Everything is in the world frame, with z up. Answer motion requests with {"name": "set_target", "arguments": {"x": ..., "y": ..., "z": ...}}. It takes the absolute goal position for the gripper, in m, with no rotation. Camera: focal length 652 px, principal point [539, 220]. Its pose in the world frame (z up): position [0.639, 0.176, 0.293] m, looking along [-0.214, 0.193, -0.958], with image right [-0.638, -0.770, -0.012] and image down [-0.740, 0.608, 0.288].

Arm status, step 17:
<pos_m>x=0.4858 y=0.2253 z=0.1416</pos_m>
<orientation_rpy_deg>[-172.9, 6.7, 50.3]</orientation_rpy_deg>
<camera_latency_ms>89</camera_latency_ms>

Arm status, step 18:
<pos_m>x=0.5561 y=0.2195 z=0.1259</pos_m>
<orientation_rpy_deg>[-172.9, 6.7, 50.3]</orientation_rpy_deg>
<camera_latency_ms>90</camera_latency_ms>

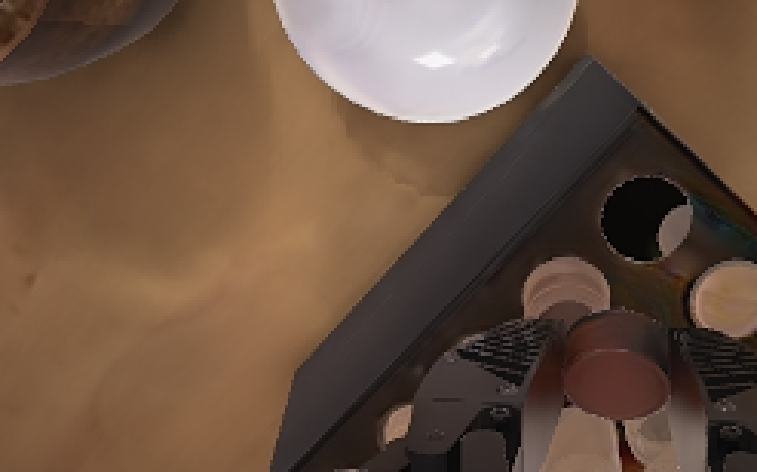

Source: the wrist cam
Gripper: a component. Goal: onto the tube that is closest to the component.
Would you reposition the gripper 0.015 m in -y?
{"name": "set_target", "arguments": {"x": 0.5561, "y": 0.2045, "z": 0.1259}}
